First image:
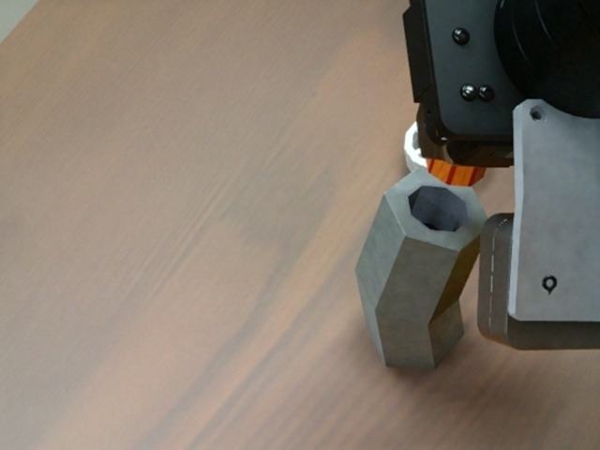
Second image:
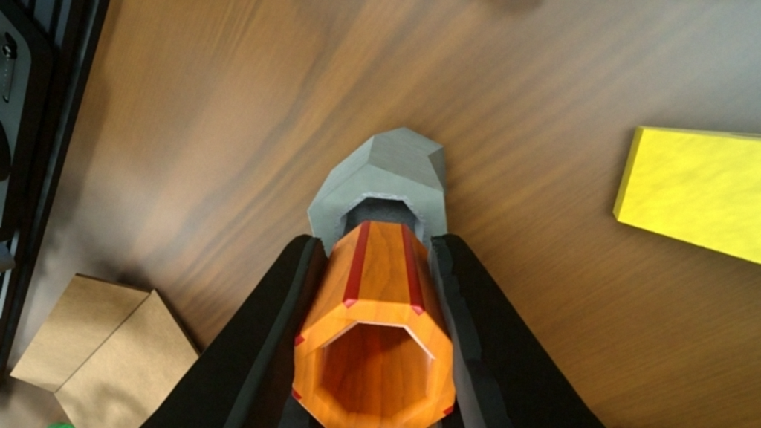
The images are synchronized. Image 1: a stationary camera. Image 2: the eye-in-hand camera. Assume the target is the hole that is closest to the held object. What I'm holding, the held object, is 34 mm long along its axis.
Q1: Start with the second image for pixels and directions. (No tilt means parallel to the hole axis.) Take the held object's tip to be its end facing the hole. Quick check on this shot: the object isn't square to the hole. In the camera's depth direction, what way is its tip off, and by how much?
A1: Away from the camera, 6°

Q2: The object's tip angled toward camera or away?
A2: away

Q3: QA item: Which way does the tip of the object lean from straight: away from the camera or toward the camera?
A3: The tip leans 6° away from the camera.

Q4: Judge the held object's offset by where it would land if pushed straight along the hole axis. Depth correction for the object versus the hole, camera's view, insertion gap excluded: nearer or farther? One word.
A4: farther

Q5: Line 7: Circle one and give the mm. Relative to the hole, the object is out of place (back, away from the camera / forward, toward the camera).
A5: Forward, toward the camera, 2 mm

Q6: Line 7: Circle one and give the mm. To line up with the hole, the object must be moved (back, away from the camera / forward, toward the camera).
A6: Back, away from the camera, 2 mm
